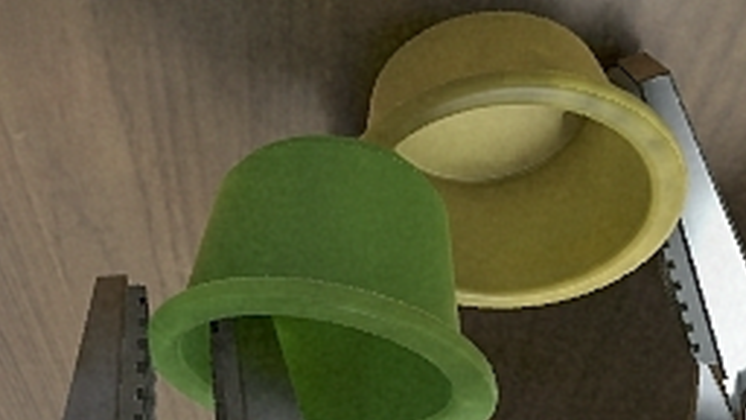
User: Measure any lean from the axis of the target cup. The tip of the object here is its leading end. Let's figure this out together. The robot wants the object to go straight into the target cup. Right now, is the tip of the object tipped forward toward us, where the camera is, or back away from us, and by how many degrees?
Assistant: Forward toward us, 9 degrees.

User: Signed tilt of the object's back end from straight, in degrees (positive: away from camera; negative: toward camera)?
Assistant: +9°

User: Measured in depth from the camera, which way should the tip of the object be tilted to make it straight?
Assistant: Away from the camera

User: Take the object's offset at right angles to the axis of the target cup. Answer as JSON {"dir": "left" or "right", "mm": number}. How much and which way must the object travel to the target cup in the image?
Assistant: {"dir": "right", "mm": 28.5}

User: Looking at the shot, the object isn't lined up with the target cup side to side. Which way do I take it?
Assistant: Right

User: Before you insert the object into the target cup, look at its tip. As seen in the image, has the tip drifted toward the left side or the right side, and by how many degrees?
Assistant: The right side, 3 degrees

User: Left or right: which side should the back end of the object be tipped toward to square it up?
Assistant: Right

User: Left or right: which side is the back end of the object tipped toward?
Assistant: Left
